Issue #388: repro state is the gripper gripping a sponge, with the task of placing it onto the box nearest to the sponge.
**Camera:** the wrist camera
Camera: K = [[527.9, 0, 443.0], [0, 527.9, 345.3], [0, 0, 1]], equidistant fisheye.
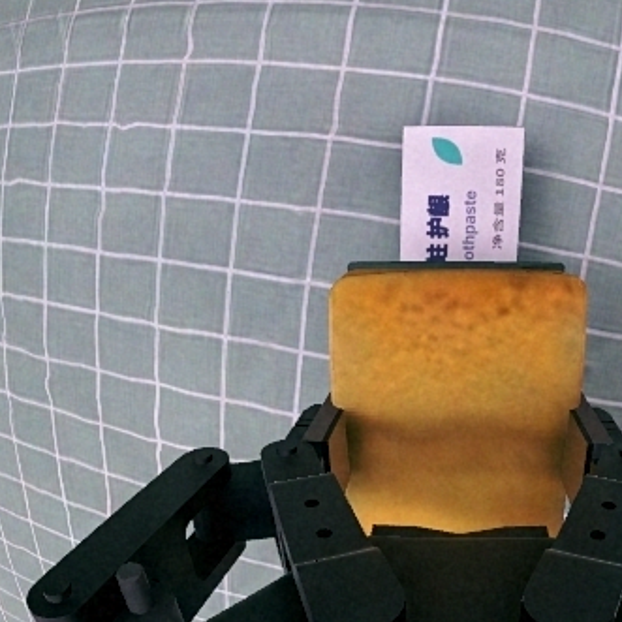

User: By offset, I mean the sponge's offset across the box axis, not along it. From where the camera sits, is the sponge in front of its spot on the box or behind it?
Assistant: in front

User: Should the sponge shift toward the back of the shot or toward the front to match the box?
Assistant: Toward the back

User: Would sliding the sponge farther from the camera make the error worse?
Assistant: No

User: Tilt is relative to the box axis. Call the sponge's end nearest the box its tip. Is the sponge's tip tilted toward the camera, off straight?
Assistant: Yes.

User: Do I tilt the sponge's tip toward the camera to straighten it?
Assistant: No.
